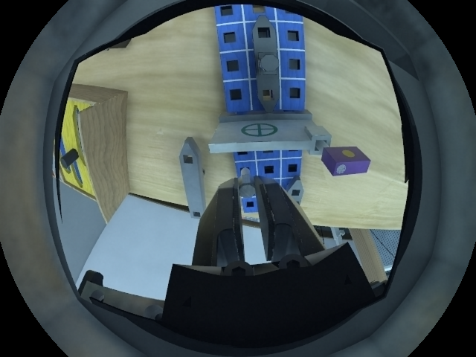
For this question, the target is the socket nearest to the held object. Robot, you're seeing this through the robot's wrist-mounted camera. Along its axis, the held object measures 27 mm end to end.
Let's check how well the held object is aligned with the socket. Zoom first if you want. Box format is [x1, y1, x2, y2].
[190, 110, 290, 210]
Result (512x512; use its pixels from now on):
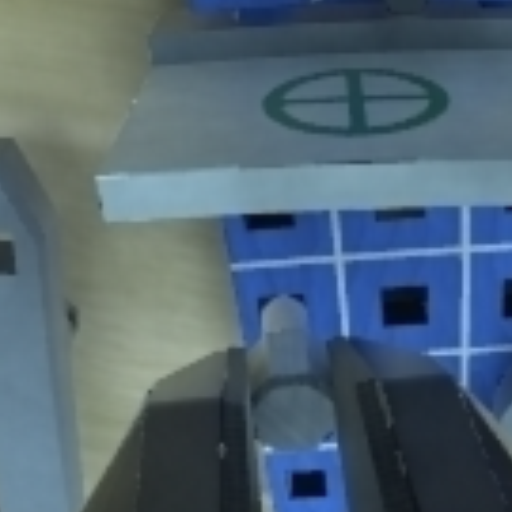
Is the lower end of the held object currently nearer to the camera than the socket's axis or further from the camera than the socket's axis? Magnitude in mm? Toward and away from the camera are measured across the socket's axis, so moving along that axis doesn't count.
further, 1.1 mm
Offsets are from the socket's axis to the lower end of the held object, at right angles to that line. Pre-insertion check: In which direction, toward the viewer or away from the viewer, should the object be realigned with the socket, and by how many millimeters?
Toward the viewer, 1.1 mm
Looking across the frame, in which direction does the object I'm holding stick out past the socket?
To the right.
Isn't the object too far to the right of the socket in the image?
Yes
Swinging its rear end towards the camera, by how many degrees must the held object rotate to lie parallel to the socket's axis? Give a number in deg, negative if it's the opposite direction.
-7
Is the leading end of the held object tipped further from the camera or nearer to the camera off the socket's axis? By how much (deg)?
further, 7°
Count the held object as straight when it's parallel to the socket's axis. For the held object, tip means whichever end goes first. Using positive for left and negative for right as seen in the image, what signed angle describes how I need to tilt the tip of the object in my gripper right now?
-4°
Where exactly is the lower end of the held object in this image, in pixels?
x=283, y=307
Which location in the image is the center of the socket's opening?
x=267, y=207
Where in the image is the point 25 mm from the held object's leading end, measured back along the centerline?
x=293, y=409
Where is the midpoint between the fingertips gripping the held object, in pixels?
x=287, y=359
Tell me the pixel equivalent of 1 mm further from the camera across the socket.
5.3
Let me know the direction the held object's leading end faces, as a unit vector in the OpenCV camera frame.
[-0.01, -0.51, 0.86]
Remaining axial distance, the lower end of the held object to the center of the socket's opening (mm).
27.1 mm
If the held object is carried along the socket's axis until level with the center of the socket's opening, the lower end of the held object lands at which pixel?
x=289, y=215
